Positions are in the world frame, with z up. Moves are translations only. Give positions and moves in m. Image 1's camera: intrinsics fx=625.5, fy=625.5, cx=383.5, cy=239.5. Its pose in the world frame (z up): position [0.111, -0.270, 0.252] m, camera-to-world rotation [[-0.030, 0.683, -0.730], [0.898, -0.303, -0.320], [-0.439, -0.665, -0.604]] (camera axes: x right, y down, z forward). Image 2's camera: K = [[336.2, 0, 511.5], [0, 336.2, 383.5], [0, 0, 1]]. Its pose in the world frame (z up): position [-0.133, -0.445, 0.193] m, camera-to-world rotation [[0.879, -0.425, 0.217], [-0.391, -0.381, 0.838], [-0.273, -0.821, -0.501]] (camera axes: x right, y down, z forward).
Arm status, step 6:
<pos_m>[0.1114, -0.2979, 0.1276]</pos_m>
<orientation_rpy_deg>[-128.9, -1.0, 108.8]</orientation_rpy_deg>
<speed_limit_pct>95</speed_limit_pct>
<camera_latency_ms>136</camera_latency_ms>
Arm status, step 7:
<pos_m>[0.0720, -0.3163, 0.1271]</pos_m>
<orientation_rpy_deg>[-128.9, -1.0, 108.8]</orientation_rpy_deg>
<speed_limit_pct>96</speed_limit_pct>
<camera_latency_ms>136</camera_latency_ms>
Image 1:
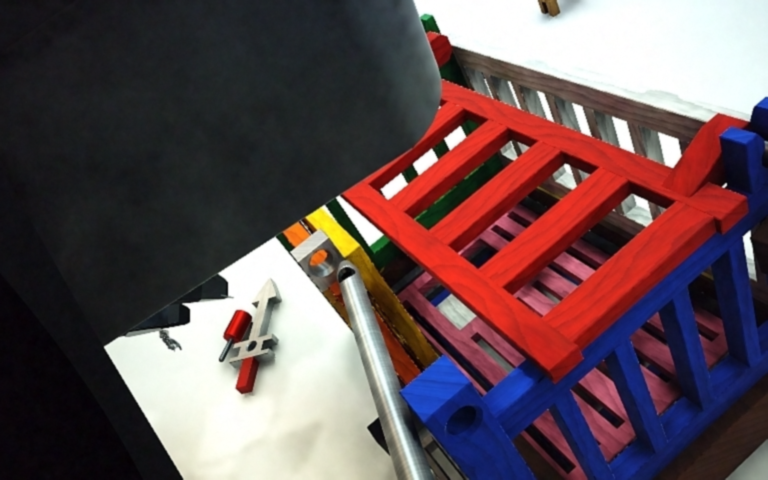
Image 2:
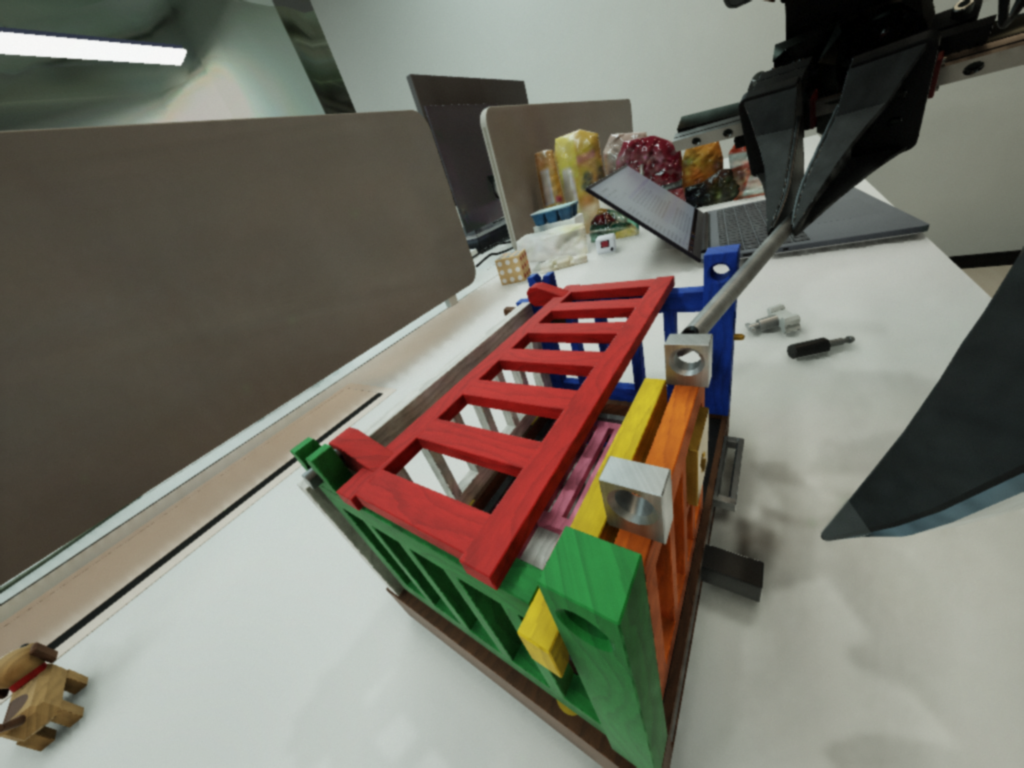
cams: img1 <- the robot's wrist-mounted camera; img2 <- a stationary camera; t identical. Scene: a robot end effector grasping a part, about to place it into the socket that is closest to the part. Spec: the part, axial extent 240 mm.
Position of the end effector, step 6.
[0.1114, -0.2979, 0.1276]
